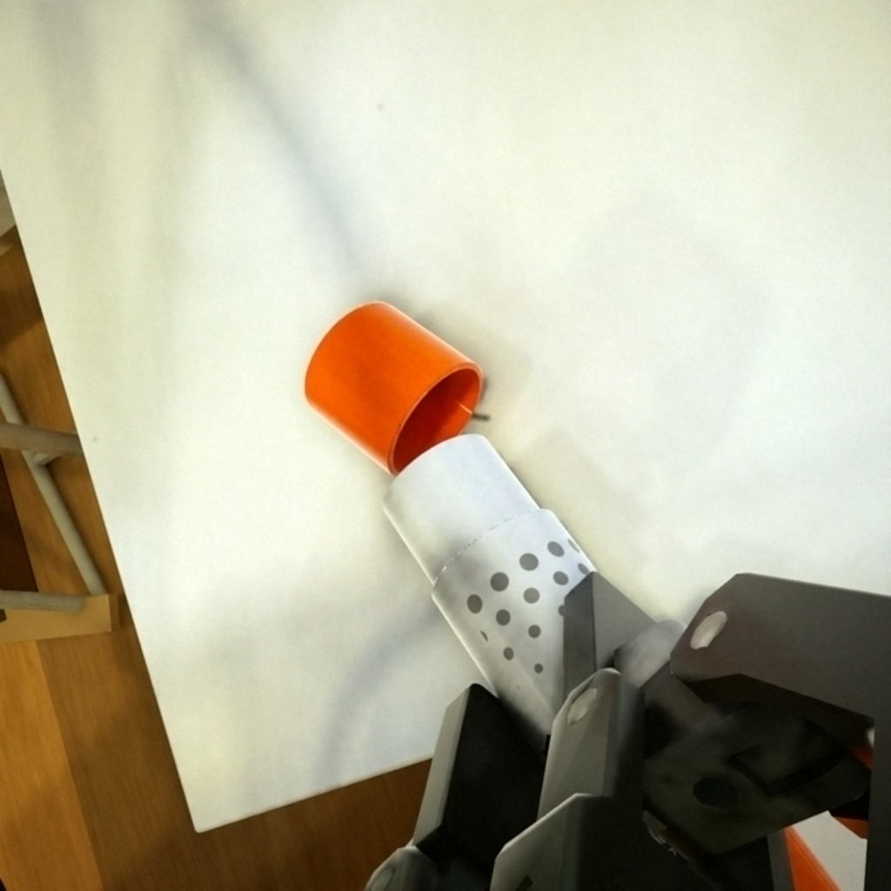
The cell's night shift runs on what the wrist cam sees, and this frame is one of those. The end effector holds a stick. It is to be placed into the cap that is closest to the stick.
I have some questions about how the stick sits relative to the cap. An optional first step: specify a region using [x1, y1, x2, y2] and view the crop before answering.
[320, 240, 780, 700]
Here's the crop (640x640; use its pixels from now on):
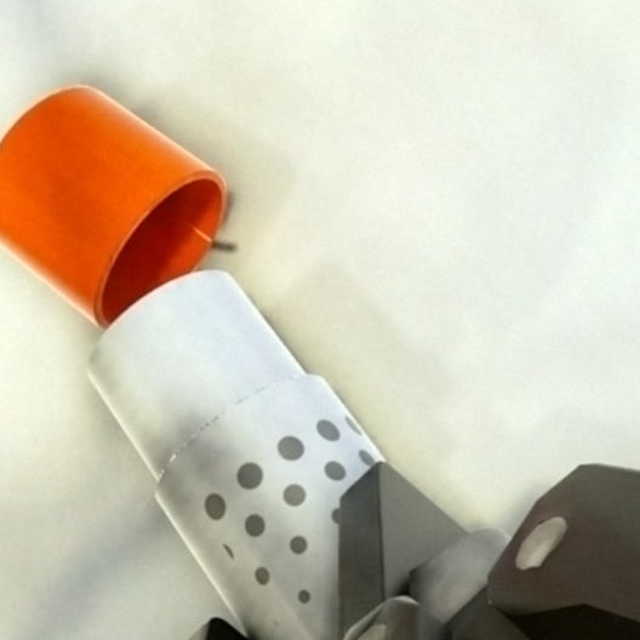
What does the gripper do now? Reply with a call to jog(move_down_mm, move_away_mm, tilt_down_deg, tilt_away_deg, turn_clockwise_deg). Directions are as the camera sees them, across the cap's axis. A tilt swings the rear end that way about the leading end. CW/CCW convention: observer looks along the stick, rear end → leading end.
jog(-8.3, 2.9, -15, 3, 0)
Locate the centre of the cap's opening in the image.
(163, 254)
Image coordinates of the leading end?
(162, 329)
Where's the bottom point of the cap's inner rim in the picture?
(108, 324)
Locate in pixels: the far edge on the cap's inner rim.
(188, 275)
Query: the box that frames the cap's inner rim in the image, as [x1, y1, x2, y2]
[101, 178, 222, 325]
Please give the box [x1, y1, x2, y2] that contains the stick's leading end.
[87, 270, 234, 385]
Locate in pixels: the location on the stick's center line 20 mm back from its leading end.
(244, 445)
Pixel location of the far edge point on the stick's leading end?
(189, 349)
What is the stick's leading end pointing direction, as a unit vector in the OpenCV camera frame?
[-0.54, -0.73, 0.42]
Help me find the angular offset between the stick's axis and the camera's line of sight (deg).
66.4
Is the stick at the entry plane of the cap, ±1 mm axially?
No
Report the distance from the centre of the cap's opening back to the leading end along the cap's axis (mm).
7.9
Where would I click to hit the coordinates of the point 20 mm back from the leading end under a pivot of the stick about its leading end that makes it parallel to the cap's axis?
(275, 418)
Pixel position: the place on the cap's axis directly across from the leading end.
(205, 285)
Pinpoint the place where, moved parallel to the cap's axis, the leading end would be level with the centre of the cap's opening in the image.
(120, 296)
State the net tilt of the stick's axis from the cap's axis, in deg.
15.3
